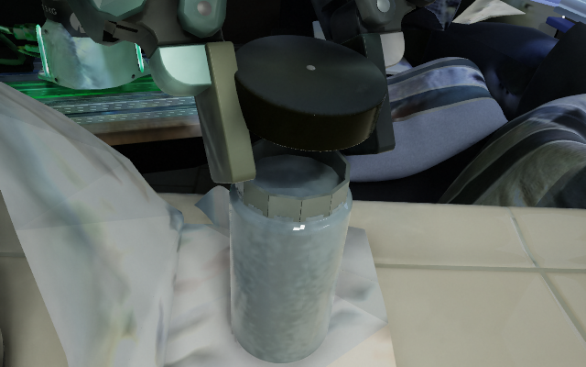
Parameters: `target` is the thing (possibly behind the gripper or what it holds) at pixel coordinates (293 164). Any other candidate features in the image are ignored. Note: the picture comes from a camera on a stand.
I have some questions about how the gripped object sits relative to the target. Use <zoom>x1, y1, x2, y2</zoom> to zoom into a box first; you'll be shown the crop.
<zoom>190, 60, 400, 270</zoom>
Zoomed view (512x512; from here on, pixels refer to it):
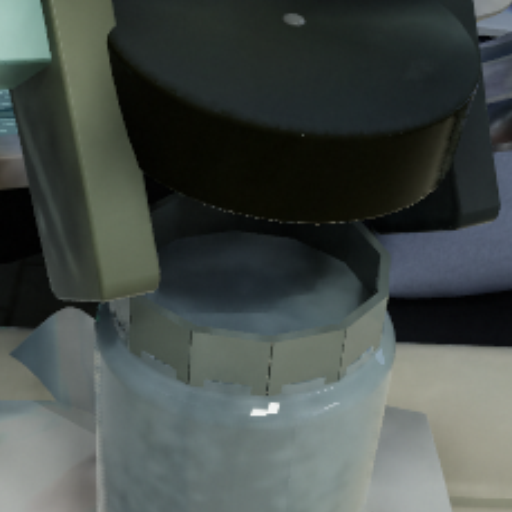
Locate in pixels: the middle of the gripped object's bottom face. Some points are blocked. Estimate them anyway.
[276, 112]
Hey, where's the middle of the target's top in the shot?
[252, 254]
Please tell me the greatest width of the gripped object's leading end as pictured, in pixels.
365 px
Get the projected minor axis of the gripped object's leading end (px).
193 px
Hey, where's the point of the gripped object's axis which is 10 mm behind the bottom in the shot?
[290, 38]
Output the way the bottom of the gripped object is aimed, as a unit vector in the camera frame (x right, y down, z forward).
[-0.15, 0.73, 0.66]
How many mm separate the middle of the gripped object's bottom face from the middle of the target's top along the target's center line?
21.8 mm
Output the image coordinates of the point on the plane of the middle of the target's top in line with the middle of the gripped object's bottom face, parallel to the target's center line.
[261, 261]
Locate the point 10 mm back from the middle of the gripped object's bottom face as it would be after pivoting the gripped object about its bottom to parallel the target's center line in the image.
[283, 34]
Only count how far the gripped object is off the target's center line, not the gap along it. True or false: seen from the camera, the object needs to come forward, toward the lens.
False
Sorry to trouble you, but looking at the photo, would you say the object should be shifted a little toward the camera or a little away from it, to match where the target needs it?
away
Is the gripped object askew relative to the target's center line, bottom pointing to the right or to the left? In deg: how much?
left, 5°
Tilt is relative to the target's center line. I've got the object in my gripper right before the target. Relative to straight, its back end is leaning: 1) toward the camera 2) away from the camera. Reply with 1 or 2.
1
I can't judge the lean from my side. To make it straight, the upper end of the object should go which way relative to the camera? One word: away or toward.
away
